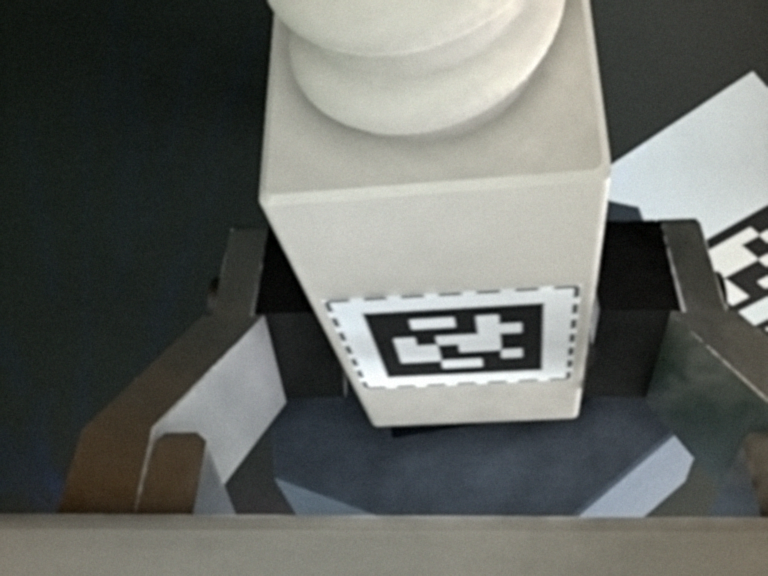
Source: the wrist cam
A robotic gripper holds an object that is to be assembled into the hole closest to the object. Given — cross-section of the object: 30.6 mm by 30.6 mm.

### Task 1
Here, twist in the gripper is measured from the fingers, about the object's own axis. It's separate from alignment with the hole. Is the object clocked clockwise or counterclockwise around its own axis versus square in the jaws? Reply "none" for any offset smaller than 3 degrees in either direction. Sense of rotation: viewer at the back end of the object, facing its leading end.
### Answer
none
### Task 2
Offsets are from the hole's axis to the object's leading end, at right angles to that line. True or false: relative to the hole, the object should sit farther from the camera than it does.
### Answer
True
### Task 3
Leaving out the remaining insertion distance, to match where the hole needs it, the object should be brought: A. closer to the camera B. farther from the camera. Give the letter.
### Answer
B
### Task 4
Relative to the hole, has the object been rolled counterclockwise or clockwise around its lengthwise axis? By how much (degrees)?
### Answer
clockwise, 8 degrees
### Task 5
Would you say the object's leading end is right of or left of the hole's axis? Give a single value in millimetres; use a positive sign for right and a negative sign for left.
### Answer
0
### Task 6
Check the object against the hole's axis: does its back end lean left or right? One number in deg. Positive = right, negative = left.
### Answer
-1
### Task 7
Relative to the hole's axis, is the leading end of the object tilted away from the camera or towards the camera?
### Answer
away
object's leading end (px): (469, 329)
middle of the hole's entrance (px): (468, 331)
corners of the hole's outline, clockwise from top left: (358, 268), (546, 234), (595, 403), (381, 440)
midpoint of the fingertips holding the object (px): (460, 253)
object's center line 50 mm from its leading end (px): (439, 133)
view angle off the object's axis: 24 degrees
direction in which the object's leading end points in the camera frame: [0.15, 0.45, 0.88]
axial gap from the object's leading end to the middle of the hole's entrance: 11 mm
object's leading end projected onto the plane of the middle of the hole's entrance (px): (473, 363)
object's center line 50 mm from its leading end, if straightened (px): (443, 86)
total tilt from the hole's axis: 8 degrees
